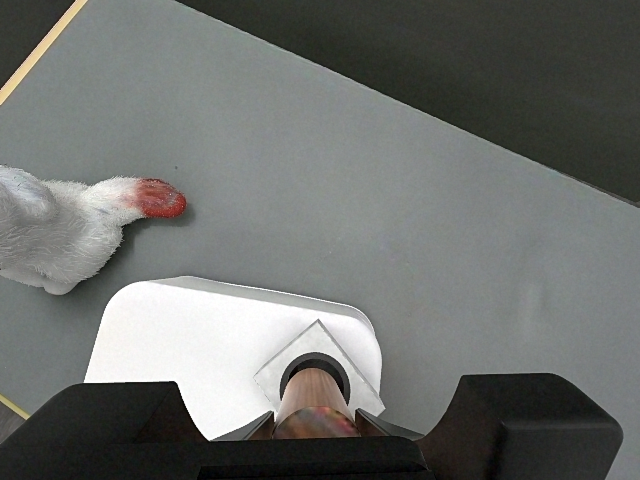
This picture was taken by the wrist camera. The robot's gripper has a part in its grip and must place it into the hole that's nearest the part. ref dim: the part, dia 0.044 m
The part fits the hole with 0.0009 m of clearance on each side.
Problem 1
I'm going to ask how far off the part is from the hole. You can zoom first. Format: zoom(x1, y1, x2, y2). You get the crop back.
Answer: zoom(240, 290, 430, 480)
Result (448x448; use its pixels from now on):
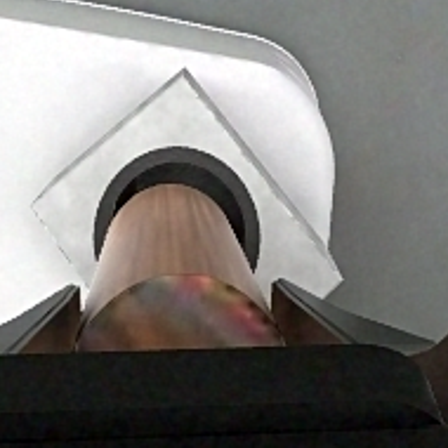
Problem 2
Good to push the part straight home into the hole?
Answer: Not yet. Tilt the part's tail end 3 degrees left and 6 degrees away from the camera, pivoting on its leading end. Shift the part 1.4 mm right and 5.7 mm toward the camera. Then guide it straight in.
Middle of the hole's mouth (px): (176, 235)
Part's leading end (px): (169, 257)
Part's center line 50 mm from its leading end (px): (173, 316)
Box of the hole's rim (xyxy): [108, 162, 245, 312]
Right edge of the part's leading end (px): (236, 265)
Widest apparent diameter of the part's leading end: 153 px
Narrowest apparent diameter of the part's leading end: 134 px
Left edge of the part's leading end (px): (102, 249)
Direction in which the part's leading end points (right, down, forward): [-0.05, 0.29, 0.95]
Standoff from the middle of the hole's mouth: 3.4 mm
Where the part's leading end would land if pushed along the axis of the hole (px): (170, 253)
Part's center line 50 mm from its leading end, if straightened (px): (160, 340)
